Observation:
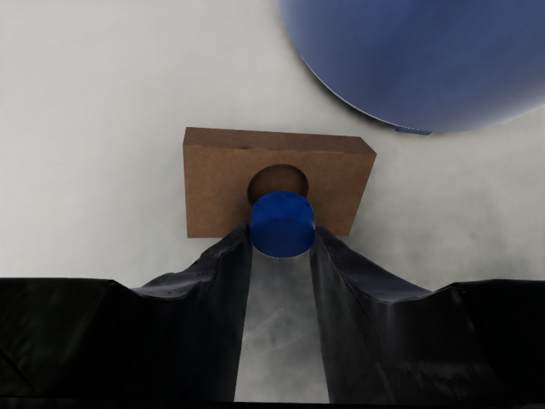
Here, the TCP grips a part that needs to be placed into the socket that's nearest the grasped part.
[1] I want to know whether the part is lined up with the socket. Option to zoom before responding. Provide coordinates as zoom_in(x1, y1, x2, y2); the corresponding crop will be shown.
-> zoom_in(220, 160, 340, 280)
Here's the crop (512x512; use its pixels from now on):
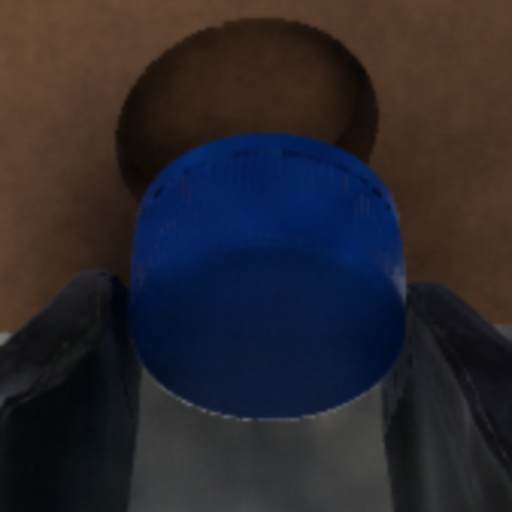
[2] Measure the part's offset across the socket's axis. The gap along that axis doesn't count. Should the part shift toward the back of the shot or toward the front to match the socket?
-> Toward the front
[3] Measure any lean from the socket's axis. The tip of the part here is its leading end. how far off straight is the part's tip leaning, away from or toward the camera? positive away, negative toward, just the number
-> -4°
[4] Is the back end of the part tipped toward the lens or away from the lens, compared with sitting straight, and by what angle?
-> Away from the lens, 4°
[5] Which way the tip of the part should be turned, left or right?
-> It should be turned to the left.
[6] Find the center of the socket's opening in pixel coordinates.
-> (248, 137)
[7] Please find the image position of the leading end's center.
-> (267, 233)
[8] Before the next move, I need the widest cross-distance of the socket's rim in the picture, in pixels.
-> 266
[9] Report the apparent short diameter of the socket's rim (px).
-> 218
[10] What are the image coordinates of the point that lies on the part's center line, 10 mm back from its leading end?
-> (267, 300)
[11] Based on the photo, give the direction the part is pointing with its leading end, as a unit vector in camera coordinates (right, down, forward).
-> [0.02, -0.68, 0.73]
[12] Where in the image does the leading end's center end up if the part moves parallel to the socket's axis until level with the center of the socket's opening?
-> (252, 187)
